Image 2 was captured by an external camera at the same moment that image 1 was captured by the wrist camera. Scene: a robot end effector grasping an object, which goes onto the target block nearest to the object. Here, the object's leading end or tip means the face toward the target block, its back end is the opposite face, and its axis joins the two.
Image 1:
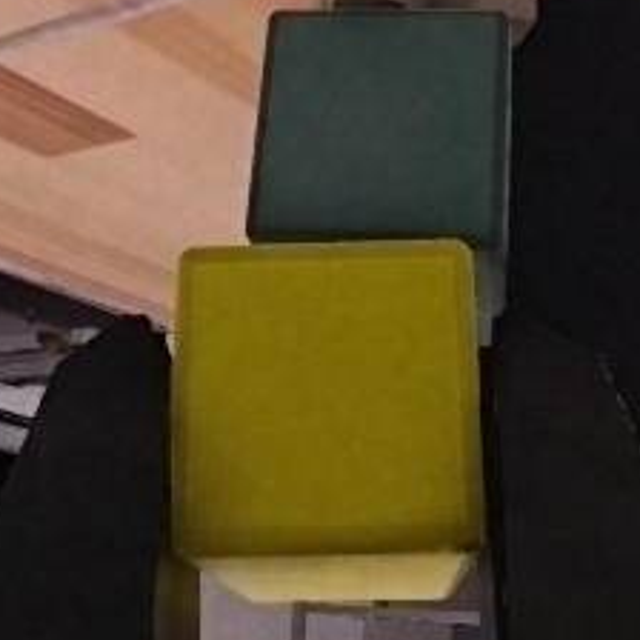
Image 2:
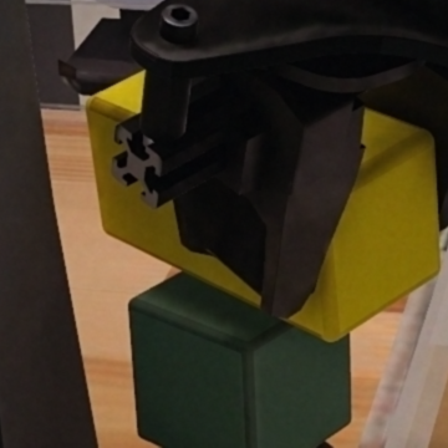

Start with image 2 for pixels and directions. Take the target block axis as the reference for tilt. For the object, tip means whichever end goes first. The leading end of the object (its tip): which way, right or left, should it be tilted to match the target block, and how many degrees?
Left, 3°
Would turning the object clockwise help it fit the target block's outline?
No.
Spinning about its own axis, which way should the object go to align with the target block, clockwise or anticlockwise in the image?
It should go anticlockwise.
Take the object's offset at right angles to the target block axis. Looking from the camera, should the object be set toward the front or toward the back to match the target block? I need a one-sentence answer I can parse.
It should be set toward the front.
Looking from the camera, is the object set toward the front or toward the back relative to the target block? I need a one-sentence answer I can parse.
It is set toward the back.
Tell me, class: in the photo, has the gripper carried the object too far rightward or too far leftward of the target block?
It has carried it too far rightward.
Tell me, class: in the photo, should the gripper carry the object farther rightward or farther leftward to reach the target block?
It should carry it farther leftward.
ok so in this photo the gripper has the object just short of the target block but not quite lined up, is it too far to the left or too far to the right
too far to the right
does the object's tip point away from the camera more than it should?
yes
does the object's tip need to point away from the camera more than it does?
no
